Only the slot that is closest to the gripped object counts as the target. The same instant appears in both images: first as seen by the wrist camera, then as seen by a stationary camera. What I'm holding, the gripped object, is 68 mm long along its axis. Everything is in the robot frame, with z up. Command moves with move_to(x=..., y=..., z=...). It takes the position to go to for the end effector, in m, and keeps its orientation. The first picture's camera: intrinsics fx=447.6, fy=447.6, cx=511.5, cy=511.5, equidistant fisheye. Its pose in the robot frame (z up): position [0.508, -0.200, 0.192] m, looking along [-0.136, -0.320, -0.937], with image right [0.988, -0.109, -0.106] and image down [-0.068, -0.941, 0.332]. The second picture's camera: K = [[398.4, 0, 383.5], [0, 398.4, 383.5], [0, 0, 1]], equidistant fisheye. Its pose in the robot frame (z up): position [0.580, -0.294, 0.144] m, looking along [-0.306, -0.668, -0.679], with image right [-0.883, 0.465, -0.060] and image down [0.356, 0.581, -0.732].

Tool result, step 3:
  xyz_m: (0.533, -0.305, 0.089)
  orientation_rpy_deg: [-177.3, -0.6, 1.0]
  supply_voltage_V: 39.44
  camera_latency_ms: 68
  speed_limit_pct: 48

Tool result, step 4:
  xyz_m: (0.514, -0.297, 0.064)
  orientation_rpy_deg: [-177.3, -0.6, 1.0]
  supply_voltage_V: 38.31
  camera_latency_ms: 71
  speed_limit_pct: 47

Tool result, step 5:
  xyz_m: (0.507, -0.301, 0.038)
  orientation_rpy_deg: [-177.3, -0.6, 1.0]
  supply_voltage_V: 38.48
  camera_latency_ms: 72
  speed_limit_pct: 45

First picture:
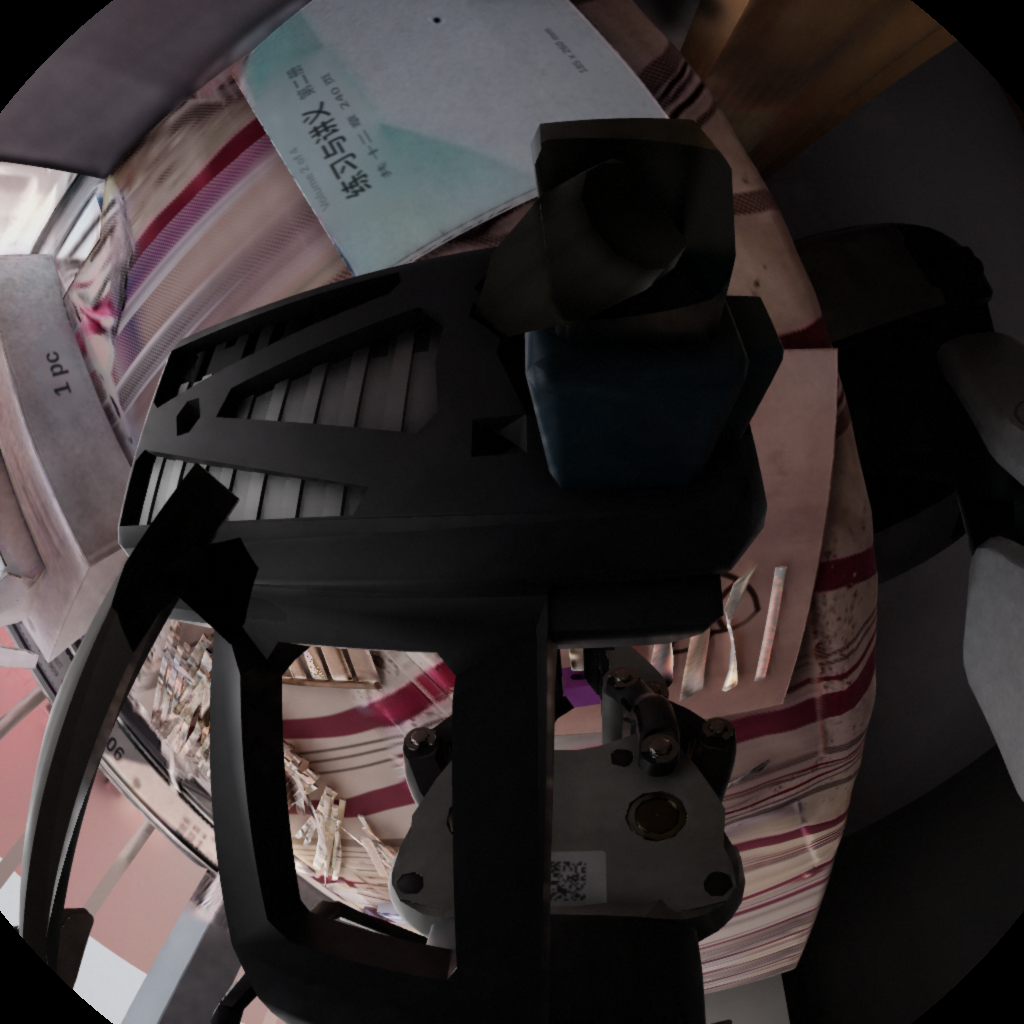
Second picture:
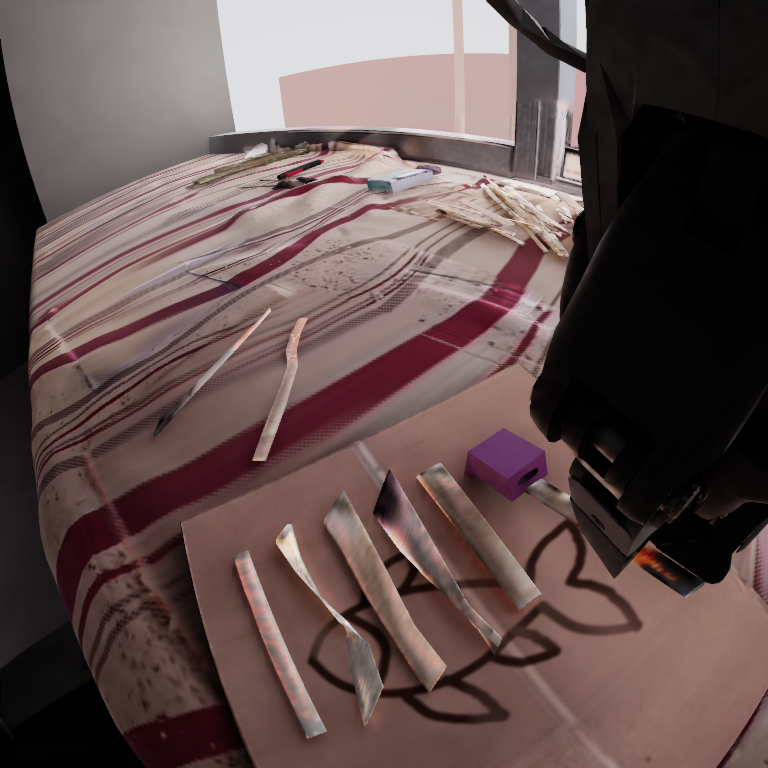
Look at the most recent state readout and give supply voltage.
38.48 V
